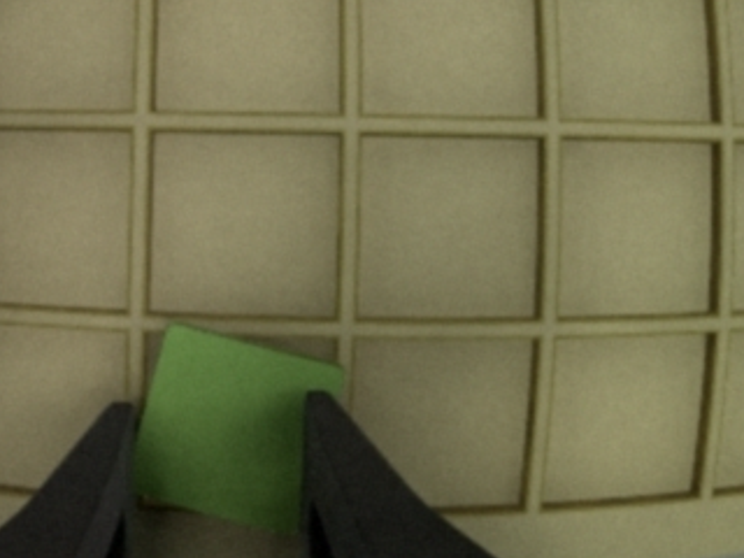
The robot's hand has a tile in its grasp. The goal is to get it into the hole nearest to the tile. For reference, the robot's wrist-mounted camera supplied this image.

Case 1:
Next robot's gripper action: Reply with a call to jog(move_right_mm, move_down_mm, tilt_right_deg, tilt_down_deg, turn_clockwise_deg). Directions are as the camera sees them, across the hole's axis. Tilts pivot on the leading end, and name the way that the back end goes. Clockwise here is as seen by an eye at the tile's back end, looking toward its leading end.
jog(0.3, 0.3, 0, 1, -13)

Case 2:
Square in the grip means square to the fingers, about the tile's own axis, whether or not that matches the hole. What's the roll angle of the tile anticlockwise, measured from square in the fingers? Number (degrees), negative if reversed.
-14
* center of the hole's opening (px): (237, 426)
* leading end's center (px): (234, 426)
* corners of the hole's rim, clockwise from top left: (145, 332), (336, 339), (326, 514), (141, 505)
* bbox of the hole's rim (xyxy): [141, 332, 336, 514]
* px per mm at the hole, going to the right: 7.1
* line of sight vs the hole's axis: 15°
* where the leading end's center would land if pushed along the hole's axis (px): (234, 424)
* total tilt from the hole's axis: 1°
